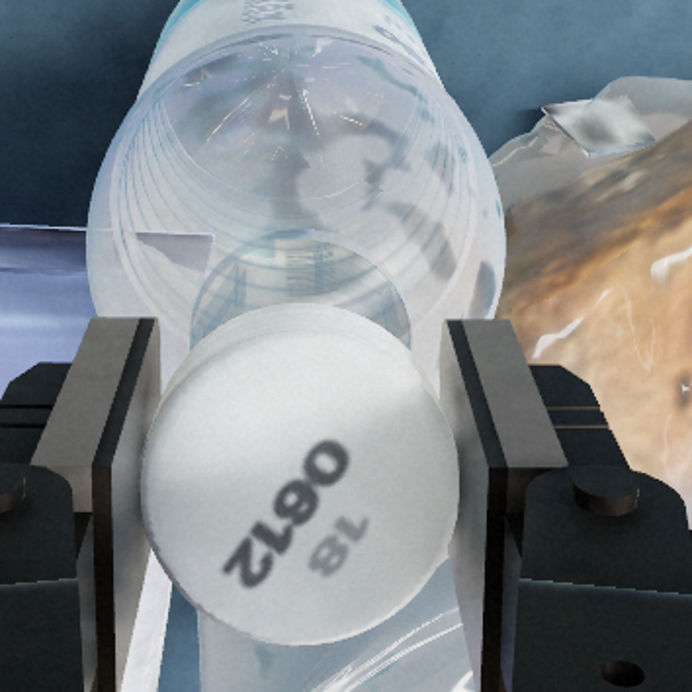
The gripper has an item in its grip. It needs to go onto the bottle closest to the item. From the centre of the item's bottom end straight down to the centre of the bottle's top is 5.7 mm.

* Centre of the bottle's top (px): (302, 391)
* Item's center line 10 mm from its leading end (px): (300, 473)
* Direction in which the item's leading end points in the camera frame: [-0.03, -0.05, 1.00]
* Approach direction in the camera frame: [-0.04, -0.25, 0.97]
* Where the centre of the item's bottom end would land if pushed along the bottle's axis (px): (298, 420)
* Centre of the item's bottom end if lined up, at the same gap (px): (303, 414)

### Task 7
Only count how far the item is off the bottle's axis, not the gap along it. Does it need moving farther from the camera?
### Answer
No.

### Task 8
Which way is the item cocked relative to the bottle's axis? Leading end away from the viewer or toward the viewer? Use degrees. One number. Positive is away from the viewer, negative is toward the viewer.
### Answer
12

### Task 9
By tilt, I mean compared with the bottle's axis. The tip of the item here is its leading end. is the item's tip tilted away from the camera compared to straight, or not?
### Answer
yes
